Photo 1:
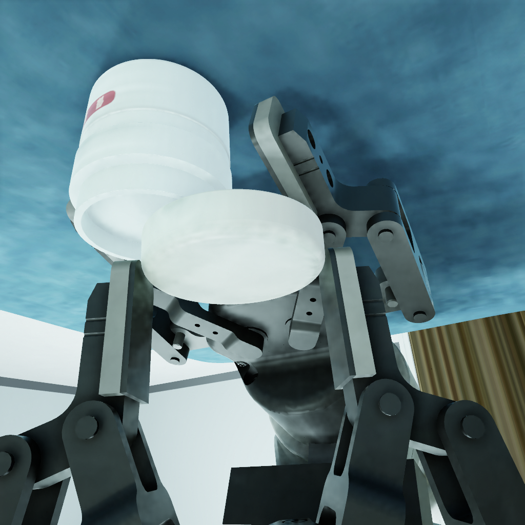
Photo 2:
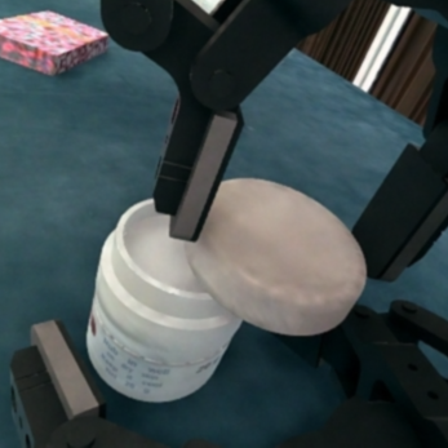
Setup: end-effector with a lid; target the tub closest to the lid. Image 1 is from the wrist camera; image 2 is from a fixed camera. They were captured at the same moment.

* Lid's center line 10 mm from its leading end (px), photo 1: x=234, y=269
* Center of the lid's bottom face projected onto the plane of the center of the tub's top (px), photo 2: x=268, y=262
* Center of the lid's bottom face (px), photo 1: x=233, y=240
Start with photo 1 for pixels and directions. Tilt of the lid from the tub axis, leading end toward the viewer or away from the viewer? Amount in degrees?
Toward, 1°
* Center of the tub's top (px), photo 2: x=190, y=241
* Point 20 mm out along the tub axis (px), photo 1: x=147, y=293
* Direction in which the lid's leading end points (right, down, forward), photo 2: [-0.34, 0.79, 0.51]
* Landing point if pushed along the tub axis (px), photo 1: x=233, y=235
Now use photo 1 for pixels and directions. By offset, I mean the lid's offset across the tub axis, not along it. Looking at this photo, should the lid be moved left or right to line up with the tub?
It should be moved left.
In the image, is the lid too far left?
No
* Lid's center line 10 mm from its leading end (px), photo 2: x=282, y=235
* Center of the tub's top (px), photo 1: x=152, y=232
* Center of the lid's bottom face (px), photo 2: x=270, y=258
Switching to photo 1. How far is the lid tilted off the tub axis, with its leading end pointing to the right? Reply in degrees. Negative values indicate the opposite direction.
-1
